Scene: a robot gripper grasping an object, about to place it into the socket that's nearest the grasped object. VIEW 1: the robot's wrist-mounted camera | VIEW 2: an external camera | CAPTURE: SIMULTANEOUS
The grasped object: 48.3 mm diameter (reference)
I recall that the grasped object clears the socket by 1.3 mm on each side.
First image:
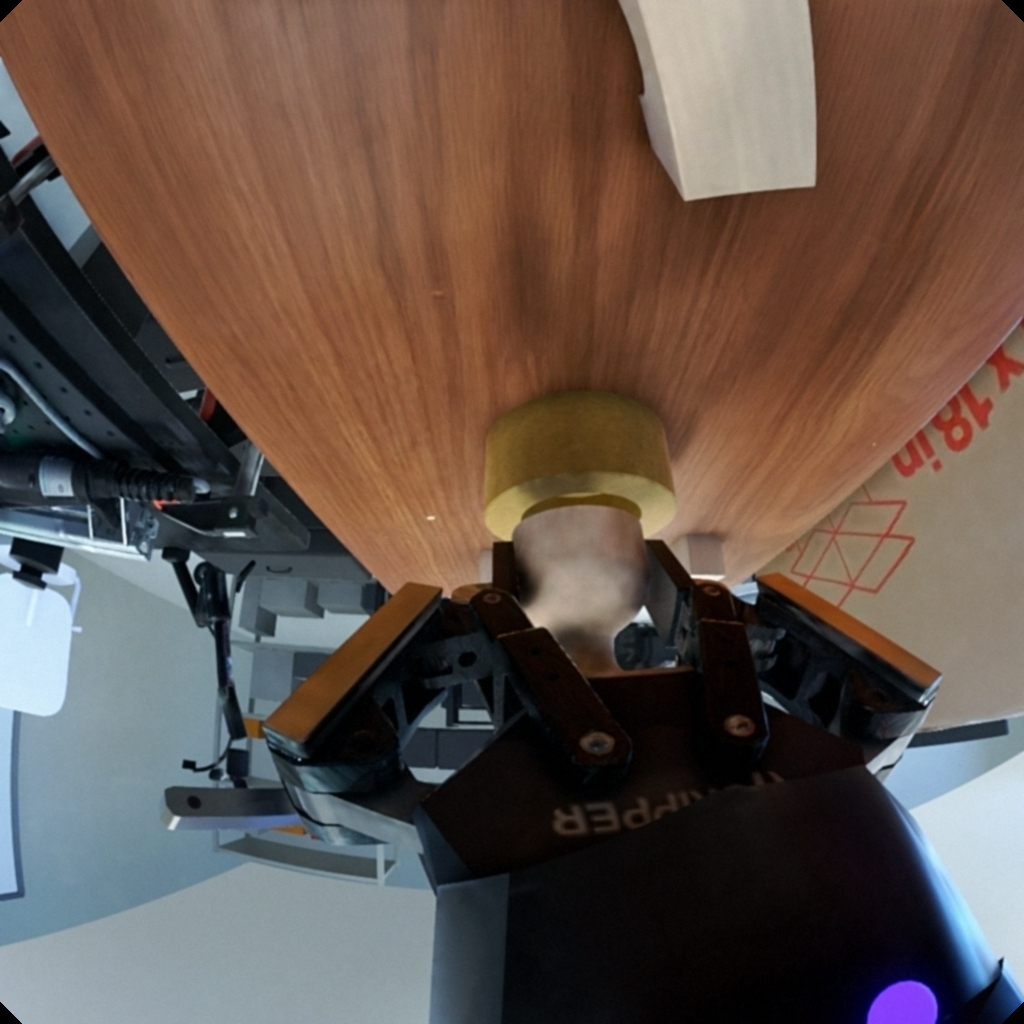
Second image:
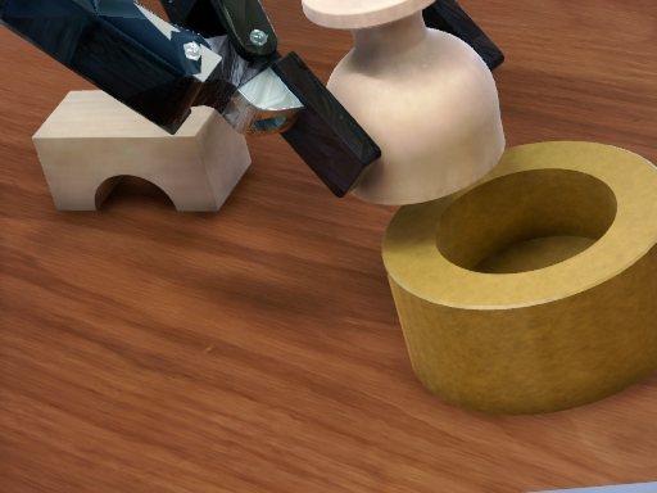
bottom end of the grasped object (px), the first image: (576, 533)
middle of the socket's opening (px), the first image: (581, 520)
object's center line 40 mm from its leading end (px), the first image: (583, 646)
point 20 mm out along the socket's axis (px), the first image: (584, 565)
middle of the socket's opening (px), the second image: (525, 219)
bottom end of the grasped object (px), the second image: (423, 160)
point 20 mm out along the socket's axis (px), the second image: (510, 158)
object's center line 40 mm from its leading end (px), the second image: (389, 34)
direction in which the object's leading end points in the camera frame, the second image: [0.25, 0.82, 0.51]
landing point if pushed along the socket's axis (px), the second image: (436, 211)
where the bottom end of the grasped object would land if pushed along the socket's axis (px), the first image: (574, 490)
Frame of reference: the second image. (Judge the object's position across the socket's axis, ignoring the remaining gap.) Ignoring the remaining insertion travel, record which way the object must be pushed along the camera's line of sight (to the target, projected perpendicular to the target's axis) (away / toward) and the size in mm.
Toward, 15.3 mm
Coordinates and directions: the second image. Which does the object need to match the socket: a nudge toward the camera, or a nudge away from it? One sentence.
It needs a nudge toward the camera.
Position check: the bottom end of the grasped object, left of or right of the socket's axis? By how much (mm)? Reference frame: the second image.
left, 23.2 mm
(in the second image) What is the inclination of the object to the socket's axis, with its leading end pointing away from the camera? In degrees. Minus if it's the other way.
-1
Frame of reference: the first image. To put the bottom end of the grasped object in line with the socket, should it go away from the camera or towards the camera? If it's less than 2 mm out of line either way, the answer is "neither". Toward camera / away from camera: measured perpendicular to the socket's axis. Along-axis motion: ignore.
away
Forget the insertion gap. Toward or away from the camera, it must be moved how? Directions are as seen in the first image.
Away from the camera
